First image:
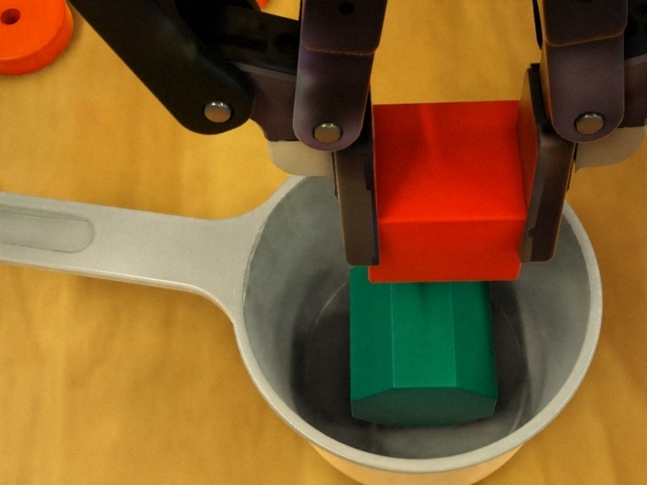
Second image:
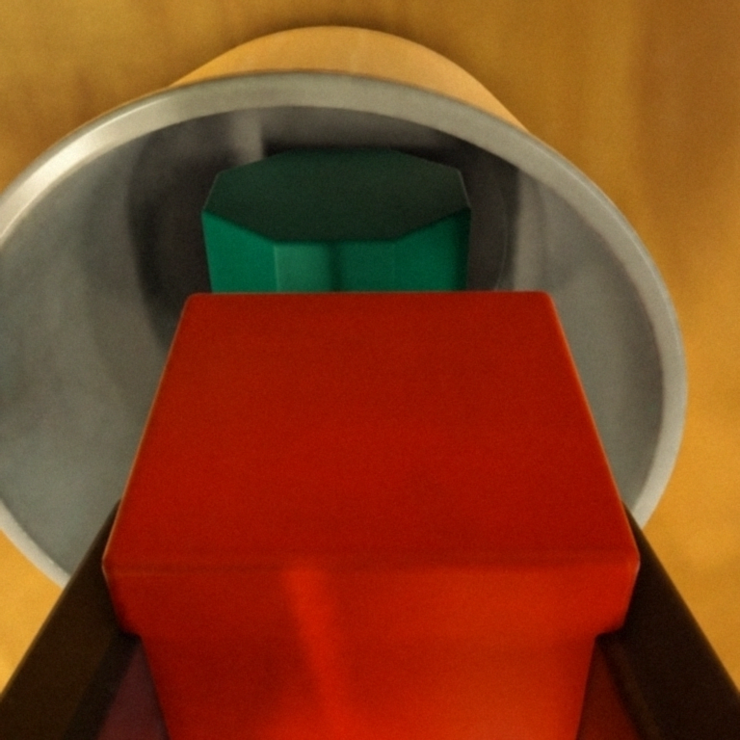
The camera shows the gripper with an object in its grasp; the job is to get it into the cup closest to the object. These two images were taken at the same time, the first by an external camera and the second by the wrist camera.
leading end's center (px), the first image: (440, 227)
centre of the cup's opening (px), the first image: (413, 287)
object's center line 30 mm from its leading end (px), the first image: (446, 163)
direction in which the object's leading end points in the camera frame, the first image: [0.07, 0.43, 0.90]
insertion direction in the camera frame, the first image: [0.09, 0.43, 0.90]
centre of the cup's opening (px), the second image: (314, 453)
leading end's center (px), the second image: (369, 407)
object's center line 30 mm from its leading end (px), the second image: (371, 659)
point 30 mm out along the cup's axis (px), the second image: (290, 673)
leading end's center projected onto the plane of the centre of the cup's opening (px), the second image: (370, 369)
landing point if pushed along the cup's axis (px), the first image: (440, 240)
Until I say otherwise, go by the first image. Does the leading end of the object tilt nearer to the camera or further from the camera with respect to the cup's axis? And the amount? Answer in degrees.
further, 0.3 degrees
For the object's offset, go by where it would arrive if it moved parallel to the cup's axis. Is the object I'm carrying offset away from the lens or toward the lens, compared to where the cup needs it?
It's offset away from the lens.
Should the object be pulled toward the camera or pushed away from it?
pulled
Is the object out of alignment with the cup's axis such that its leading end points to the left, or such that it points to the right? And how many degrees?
left, 0.9 degrees
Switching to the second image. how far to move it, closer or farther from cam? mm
farther, 12.4 mm
